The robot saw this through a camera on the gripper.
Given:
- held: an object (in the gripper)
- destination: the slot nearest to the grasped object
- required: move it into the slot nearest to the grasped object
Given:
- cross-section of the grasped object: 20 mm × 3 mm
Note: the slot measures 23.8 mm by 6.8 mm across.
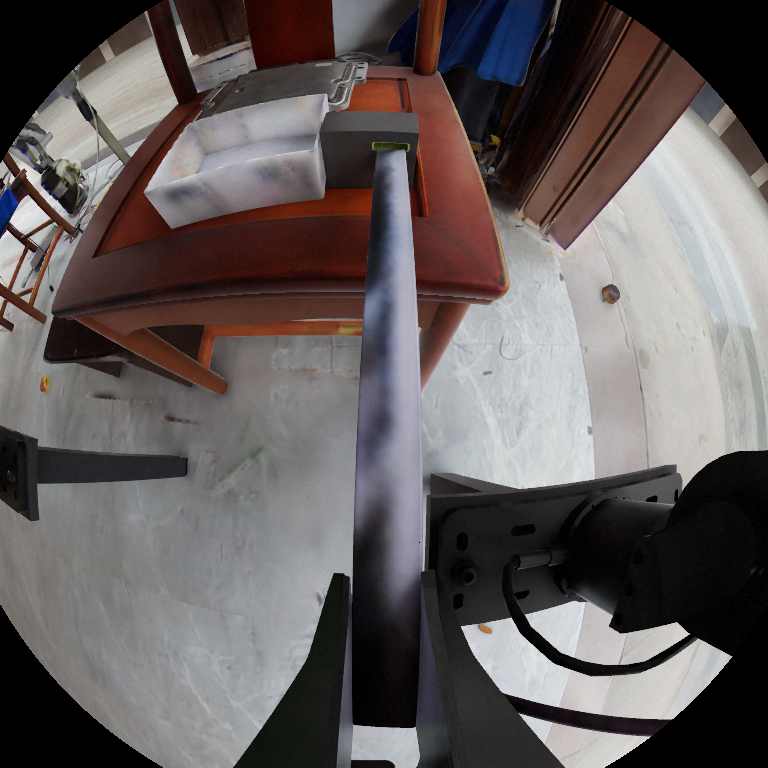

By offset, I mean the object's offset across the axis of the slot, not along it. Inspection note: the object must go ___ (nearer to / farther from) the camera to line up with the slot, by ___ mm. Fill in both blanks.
Nearer to, 3.6 mm

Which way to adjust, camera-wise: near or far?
Near.

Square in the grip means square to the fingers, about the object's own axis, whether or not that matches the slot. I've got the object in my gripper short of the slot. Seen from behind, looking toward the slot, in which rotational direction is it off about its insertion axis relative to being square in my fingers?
Counter-clockwise

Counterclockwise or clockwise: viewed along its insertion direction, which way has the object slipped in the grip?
It has slipped counterclockwise in the grip.

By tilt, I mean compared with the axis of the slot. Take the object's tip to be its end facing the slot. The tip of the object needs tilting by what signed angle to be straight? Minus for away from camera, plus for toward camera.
+11°

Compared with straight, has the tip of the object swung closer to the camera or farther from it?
farther

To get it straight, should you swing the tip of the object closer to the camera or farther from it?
closer

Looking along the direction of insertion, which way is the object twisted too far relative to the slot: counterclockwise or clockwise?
counterclockwise

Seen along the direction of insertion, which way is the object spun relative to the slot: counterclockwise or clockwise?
It's spun counterclockwise.
